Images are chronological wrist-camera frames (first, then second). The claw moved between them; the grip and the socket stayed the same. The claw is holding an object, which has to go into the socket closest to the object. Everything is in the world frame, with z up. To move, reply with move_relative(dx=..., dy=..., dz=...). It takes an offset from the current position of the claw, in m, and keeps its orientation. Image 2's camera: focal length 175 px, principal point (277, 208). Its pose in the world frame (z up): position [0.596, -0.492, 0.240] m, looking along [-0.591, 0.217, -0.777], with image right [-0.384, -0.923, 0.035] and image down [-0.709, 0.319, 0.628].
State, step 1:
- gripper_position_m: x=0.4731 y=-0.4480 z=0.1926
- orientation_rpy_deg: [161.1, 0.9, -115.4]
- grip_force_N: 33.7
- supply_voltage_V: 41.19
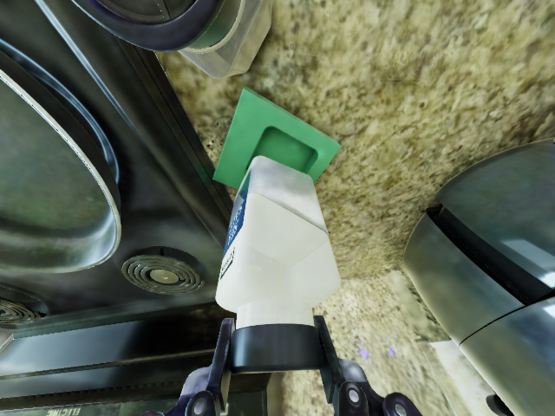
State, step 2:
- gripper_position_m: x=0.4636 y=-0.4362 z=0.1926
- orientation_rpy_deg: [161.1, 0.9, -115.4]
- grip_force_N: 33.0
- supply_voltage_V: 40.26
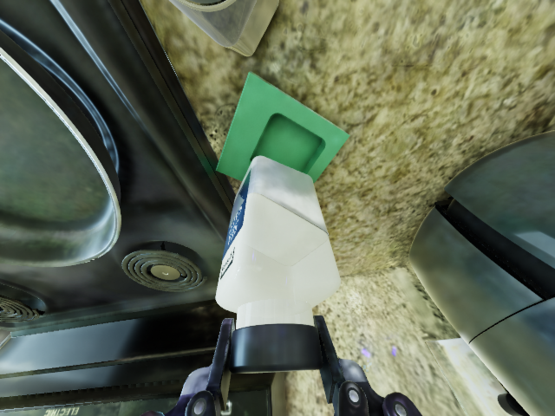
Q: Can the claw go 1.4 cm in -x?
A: move_relative(dx=-0.0140, dy=0.0000, dz=0.0000)
